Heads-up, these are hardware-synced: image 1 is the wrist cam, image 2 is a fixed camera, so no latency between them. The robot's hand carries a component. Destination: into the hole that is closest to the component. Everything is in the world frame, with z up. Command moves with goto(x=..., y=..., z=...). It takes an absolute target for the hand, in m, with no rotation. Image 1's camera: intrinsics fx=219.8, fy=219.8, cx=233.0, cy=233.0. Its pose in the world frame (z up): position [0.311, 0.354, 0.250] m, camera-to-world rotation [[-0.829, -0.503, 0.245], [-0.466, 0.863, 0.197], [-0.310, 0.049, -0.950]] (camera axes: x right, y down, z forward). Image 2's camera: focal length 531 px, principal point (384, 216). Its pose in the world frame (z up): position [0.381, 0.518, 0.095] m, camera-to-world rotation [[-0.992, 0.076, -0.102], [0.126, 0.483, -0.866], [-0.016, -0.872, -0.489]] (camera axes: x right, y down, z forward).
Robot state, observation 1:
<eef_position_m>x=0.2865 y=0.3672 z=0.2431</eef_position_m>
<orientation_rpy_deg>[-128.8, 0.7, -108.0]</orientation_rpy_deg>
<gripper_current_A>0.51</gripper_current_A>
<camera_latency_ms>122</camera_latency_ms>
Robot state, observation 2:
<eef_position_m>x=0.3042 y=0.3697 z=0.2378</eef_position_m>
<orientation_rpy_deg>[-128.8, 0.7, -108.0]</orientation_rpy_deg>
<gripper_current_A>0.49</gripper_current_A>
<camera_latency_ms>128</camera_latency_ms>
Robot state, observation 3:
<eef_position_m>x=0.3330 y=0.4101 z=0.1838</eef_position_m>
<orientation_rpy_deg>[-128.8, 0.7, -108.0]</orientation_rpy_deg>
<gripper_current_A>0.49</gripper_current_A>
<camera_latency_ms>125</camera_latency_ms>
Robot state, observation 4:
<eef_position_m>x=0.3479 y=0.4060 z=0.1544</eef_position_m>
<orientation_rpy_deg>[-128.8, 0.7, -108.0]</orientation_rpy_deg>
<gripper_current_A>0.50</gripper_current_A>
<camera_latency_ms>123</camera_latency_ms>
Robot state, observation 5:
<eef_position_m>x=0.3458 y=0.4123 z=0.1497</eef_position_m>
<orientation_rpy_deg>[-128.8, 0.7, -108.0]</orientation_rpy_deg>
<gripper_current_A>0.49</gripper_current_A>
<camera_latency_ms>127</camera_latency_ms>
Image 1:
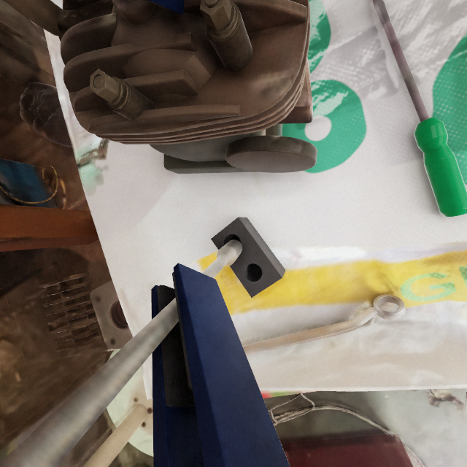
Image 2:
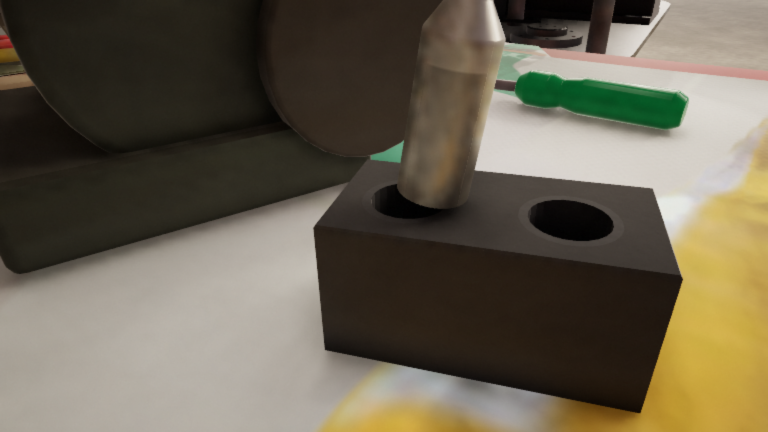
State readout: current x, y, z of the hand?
x=0.3458 y=0.4123 z=0.1497
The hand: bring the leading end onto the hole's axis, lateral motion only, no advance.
goto(x=0.3509, y=0.4101, z=0.1497)
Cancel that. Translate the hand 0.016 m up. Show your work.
Now at x=0.3458 y=0.4123 z=0.1497
Move by x=0.0000 y=0.0000 z=0.0160
x: 0.3458 + 0.0000 = 0.3458
y: 0.4123 + 0.0000 = 0.4123
z: 0.1497 + 0.0160 = 0.1657
Final answer: goto(x=0.3458, y=0.4123, z=0.1657)
